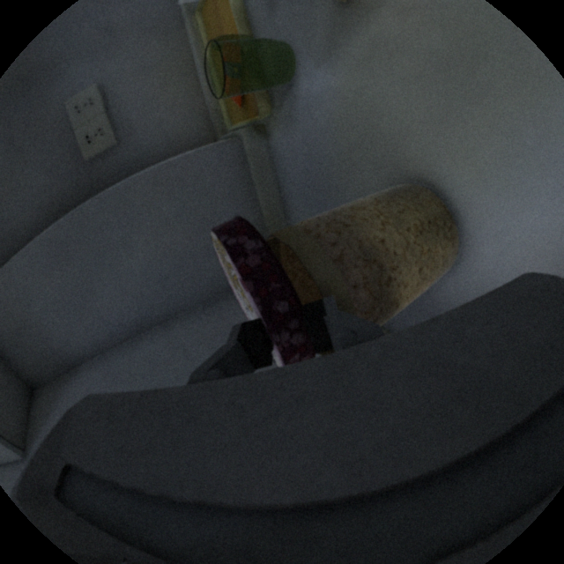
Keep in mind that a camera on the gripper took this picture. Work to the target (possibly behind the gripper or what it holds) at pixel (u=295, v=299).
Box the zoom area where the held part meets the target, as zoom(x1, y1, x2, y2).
zoom(180, 110, 440, 370)
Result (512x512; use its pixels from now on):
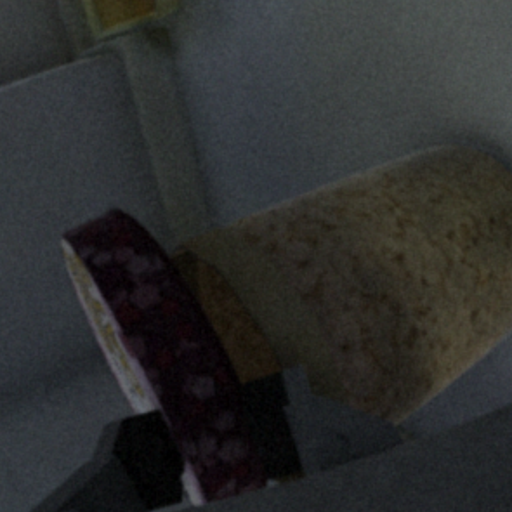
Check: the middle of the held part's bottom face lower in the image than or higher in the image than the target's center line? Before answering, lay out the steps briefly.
Leading end at (178, 356), target at (228, 373)
Gap along the axis ≈ 14.1 mm
Pushed straight on, it lands at (215, 337)
Its miss has a component of 38.1 px up in the image
Scale that way ≈ 2.96 px/mm
Offset = 38.1 / 2.96 = 12.9 mm
Answer: Higher
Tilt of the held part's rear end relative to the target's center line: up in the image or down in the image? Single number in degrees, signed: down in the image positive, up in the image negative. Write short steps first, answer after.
Leading end at (178, 356)
10 mm back along its center line: (151, 370)
If it were straight, that would be at (150, 370)
The difference has a component of 0.5 px down in the image
At about 3.12 px/mm, that's 0.5 / 3.12 = 0.2 mm
Its rear end leans asin(0.2 / 10) = 1° that way, so its leading end points up in the image
Answer: 1
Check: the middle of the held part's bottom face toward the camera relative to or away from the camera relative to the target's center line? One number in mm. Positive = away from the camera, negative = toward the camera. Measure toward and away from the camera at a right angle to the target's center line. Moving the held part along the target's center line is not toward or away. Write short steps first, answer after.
Leading end at (178, 356), target at (228, 373)
Gap along the axis ≈ 14.1 mm
Pushed straight on, it lands at (215, 337)
Its miss has a component of 5.1 px toward the camera
Scale that way ≈ 0.82 px/mm
Offset = 5.1 / 0.82 = 6.2 mm
Answer: -6.2
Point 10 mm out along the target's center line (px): (203, 387)
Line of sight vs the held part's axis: 78°
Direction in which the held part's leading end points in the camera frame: [0.86, -0.45, 0.26]
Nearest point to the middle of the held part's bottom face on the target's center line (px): (192, 392)
